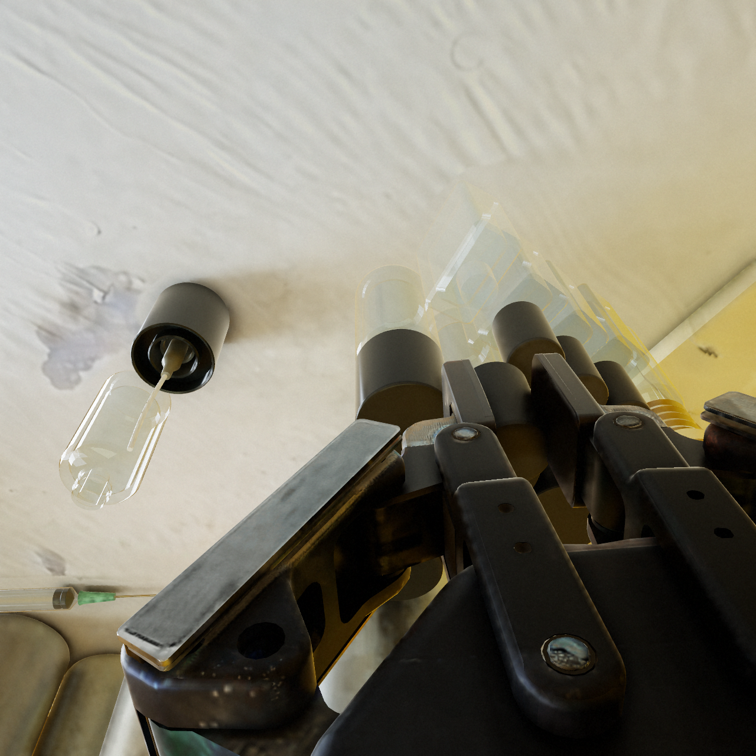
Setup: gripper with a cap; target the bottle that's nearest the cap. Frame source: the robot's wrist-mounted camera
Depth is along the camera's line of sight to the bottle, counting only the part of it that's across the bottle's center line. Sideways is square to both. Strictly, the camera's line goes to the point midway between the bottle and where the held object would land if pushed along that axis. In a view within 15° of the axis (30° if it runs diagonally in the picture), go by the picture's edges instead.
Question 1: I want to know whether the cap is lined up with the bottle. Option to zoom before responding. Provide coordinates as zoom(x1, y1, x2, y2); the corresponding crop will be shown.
zoom(340, 190, 620, 470)
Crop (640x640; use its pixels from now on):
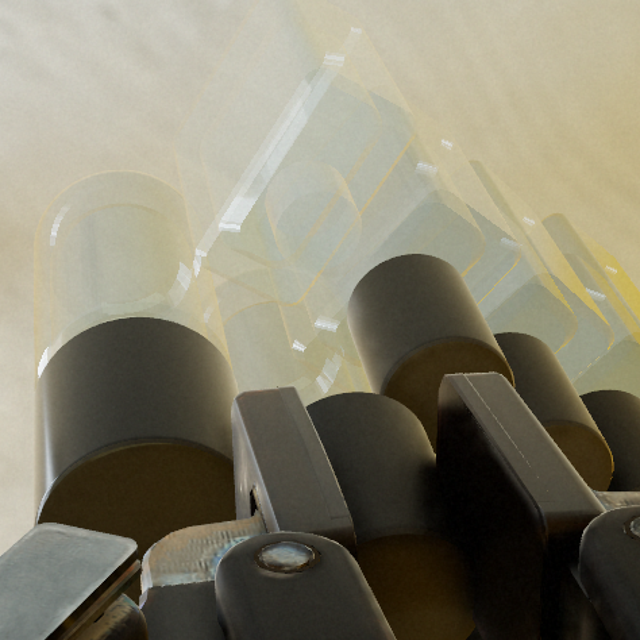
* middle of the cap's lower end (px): x=348, y=461
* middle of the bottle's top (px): x=318, y=231
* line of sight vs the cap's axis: 35°
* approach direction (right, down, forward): [-0.03, -0.53, 0.85]
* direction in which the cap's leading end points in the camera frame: [-0.04, -0.54, 0.84]
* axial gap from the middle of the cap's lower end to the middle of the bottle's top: 49.1 mm
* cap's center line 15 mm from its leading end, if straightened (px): x=372, y=535
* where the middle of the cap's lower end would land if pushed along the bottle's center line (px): x=289, y=275
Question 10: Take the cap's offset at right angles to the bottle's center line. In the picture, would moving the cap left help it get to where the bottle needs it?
No
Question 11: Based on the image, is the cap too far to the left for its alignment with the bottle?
Yes
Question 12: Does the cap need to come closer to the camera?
Yes.
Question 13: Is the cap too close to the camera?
No.
